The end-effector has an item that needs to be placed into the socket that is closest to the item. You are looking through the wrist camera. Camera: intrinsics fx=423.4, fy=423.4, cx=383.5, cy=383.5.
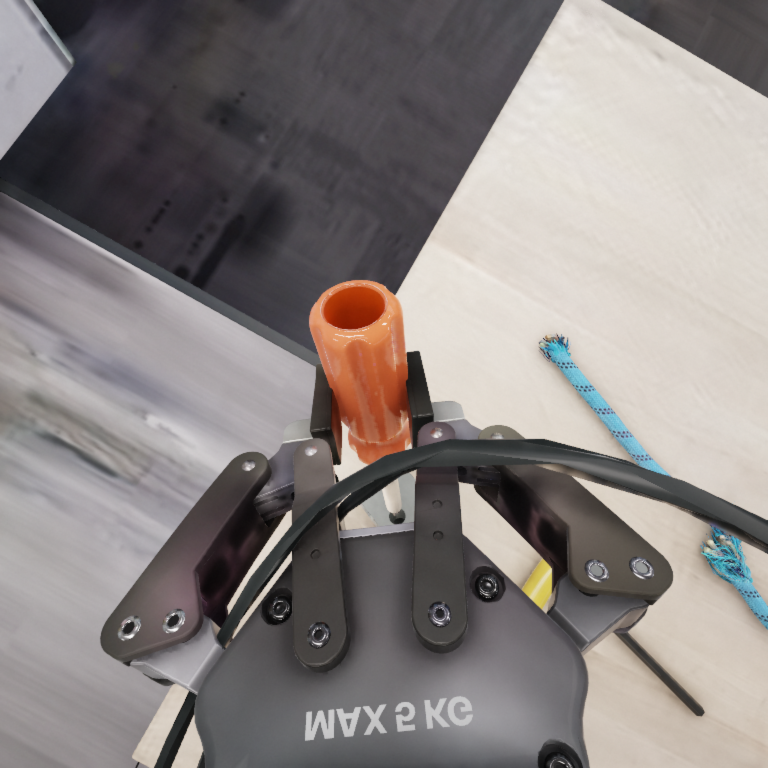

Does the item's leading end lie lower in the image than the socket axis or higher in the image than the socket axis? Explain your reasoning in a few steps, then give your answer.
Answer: Leading end at (395, 513), socket at (397, 516)
Gap along the axis ≈ 24.9 mm
Pushed straight in, it lands at (397, 521)
Its miss has a component of 5.3 px toward the bottom of the picture
Scale that way ≈ 1.42 px/mm
Offset = 5.3 / 1.42 = 3.7 mm
Answer: lower
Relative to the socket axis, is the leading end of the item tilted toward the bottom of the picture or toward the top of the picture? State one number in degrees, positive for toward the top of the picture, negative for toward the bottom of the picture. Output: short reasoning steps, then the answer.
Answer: Leading end at (395, 513)
50 mm back along its center line: (389, 484)
If it were straight, that would be at (389, 491)
The difference has a component of 8.0 px toward the top of the picture
At about 1.74 px/mm, that's 8.0 / 1.74 = 4.6 mm
Its rear end leans asin(4.6 / 50) = 5° that way, so its leading end points toward the bottom of the picture
Answer: -5
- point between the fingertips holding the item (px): (370, 374)
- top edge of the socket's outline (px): (397, 507)
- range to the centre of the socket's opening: 32.0 cm
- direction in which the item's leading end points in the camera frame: [0.09, 0.58, 0.81]
